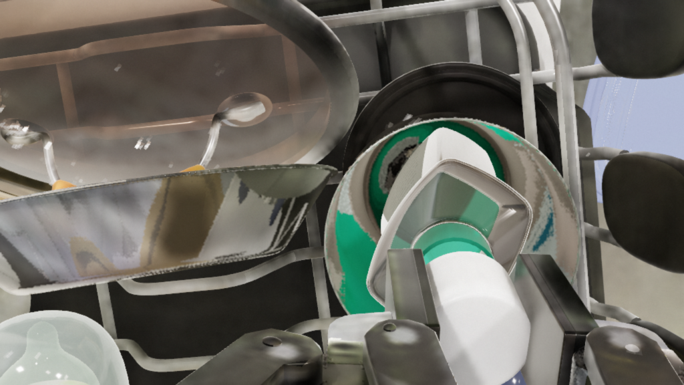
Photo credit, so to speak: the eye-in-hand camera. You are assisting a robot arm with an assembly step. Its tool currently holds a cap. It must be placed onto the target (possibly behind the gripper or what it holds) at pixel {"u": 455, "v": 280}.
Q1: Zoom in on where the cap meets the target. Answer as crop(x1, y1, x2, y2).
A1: crop(330, 195, 520, 385)
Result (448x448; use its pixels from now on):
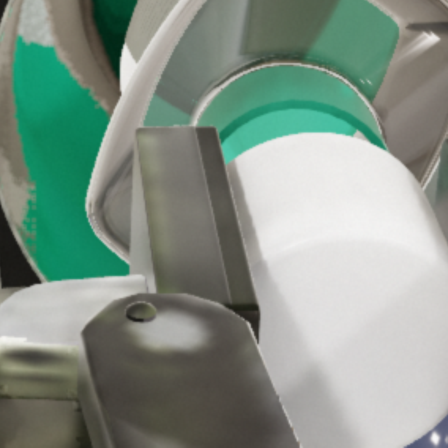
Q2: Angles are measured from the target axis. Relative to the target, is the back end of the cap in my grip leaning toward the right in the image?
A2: Yes
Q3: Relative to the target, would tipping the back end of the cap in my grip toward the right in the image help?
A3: No
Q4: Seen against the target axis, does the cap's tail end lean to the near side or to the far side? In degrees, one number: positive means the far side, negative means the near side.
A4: 13
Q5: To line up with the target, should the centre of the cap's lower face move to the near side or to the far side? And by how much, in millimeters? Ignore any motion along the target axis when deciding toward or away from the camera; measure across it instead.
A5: near side, 1.6 mm
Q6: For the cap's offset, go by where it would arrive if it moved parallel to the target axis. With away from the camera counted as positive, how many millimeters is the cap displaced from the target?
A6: 1.6 mm
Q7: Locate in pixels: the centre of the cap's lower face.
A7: [308, 244]
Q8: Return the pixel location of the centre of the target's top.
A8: [296, 201]
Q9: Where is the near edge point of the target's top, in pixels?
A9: [275, 101]
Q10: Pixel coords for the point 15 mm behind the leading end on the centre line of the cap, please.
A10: [336, 333]
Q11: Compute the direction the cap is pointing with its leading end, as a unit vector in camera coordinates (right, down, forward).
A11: [-0.02, -0.38, 0.93]
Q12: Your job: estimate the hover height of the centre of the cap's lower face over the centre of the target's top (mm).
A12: 9.1 mm
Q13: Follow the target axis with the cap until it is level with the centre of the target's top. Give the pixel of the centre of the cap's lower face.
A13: [302, 216]
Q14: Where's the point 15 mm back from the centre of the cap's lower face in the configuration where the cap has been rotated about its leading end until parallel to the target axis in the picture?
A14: [319, 299]
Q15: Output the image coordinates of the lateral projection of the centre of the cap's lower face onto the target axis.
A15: [302, 228]
